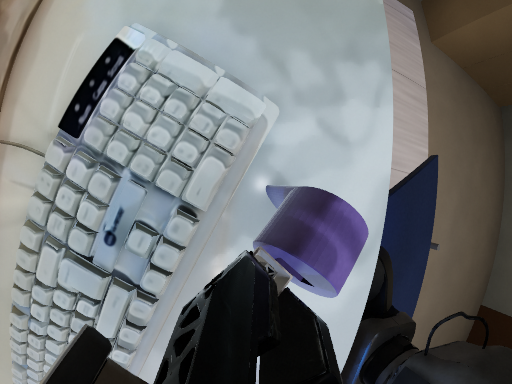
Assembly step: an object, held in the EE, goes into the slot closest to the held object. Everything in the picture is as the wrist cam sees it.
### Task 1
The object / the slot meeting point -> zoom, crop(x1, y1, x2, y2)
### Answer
crop(200, 210, 360, 370)
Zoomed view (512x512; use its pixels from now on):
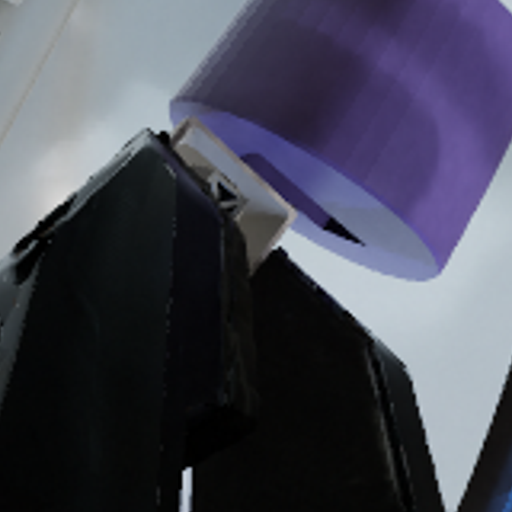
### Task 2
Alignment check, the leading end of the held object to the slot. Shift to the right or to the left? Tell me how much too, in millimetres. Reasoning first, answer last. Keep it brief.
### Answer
Leading end at [233, 163], slot at [298, 198]
Gap along the axis ≈ 0.6 mm
Pushed straight in, it lands at [235, 159]
Its miss has a component of 73.3 px to the left
Scale that way ≈ 6.74 px/mm
Offset = 73.3 / 6.74 = 10.9 mm
=> right, 10.9 mm
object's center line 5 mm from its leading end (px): [213, 189]
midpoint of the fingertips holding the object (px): [210, 205]
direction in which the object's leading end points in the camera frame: [0.61, -0.69, 0.40]
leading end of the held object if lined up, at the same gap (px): [295, 202]
